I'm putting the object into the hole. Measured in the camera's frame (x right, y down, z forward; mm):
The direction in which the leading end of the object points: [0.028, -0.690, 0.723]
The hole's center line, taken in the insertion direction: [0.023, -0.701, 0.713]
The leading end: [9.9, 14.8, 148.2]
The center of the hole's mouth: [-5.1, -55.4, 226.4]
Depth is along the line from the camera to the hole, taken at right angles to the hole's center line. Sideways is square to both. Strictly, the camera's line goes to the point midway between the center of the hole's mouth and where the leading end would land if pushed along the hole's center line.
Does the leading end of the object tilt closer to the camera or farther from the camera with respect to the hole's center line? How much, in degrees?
1° farther
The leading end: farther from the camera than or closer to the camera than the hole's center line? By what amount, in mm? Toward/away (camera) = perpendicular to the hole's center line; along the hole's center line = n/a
4.9 mm closer
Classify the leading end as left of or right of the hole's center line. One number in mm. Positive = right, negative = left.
17.3
